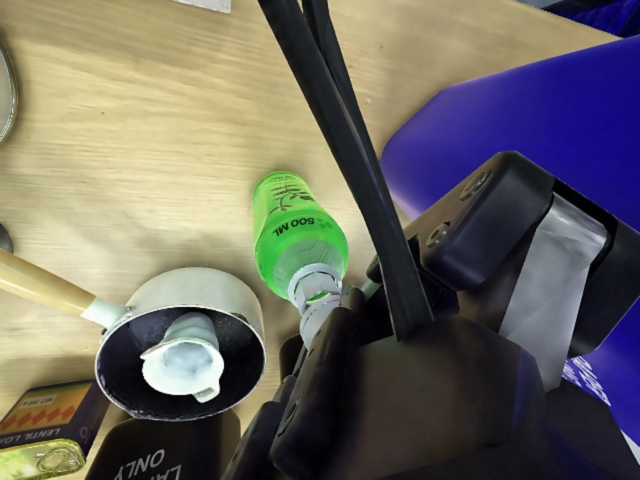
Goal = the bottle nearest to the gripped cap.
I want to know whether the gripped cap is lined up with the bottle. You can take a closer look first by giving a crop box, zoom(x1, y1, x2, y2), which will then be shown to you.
zoom(260, 280, 360, 380)
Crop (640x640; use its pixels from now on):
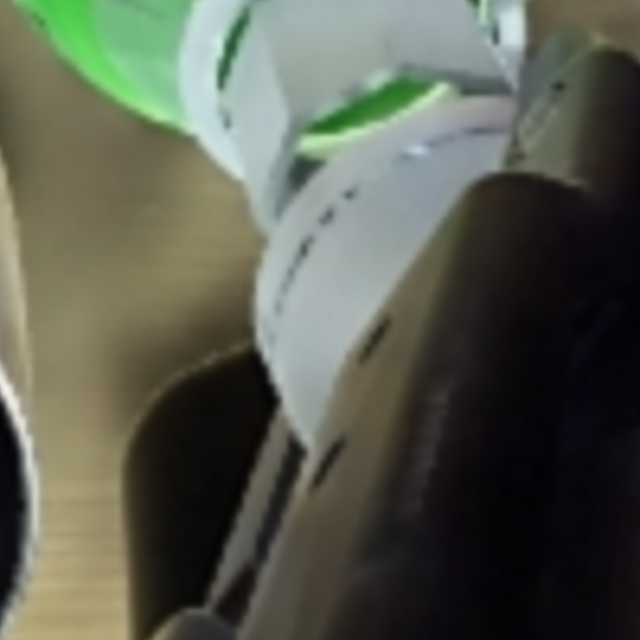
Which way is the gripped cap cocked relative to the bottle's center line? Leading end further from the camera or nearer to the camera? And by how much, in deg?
further, 0.3 degrees
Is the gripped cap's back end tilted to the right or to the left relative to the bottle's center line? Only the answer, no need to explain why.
right
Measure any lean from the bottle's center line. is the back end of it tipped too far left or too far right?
right
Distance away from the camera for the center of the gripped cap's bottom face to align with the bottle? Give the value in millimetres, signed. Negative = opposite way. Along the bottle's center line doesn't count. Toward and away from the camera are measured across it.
-0.6
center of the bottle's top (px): (405, 189)
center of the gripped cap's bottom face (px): (436, 266)
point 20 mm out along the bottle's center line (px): (473, 368)
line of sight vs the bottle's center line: 40.8 degrees
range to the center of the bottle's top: 14.7 cm
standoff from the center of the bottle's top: 8.6 mm
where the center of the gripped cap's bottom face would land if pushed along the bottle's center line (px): (409, 194)
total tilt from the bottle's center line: 9.4 degrees
